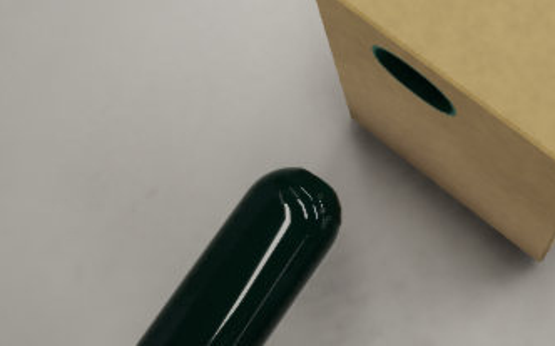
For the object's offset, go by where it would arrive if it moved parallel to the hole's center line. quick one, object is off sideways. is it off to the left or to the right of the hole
to the left
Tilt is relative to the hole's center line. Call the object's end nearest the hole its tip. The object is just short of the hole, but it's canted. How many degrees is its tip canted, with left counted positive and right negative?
+4.9°
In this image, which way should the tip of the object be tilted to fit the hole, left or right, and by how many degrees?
Right, 4.9 degrees
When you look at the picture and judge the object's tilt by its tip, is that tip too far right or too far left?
The tip is too far left.
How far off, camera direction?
2.7 mm too close to the camera.
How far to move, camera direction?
2.7 mm away from the camera.
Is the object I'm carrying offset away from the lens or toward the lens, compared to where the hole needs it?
It's offset toward the lens.
